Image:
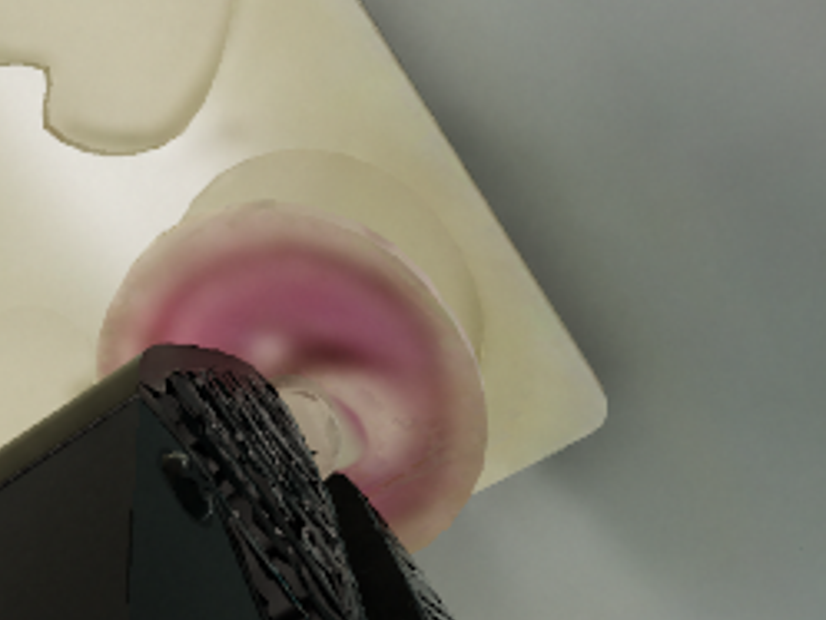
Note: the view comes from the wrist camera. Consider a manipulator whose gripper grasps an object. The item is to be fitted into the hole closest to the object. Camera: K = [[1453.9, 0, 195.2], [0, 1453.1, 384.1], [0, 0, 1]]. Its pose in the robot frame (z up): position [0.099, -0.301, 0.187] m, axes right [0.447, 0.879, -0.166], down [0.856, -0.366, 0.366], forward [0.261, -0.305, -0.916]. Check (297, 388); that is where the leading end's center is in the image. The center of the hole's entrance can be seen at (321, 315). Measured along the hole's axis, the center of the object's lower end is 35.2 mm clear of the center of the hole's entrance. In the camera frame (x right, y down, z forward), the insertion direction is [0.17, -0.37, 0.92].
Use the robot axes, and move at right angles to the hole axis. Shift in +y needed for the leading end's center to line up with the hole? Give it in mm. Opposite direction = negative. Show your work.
Move right ≈ 0.6 mm, along [0.64, 0.77, 0.00]
Move away from the camera ≈ 3.7 mm, along [0.77, -0.64, 0.00]
y: 0.6 × 0.77 + 3.7 × -0.64 = -1.9 mm
Final answer: -1.9
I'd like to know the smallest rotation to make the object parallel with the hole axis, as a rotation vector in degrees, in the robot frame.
[-1, -5, 0]
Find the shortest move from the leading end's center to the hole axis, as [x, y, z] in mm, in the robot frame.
[3.2, -1.9, 0.0]
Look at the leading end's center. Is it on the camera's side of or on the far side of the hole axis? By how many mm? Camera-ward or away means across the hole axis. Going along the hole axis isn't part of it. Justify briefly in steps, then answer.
Leading end at (297, 388), hole at (321, 315)
Gap along the axis ≈ 35.2 mm
Pushed straight in, it lands at (324, 289)
Its miss has a component of 26.5 px towards the camera
Scale that way ≈ 7.24 px/mm
Offset = 26.5 / 7.24 = 3.7 mm
Final answer: Camera's side, 3.7 mm
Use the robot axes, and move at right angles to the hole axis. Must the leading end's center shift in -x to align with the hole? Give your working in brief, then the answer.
Move right ≈ 0.6 mm, along [0.64, 0.77, 0.00]
Move away from the camera ≈ 3.7 mm, along [0.77, -0.64, 0.00]
x: 0.6 × 0.64 + 3.7 × 0.77 = 3.2 mm
Final answer: No
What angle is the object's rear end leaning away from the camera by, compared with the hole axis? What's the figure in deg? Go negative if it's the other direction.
4
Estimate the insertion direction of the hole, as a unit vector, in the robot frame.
[0.00, 0.00, -1.00]
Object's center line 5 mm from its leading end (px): (293, 409)
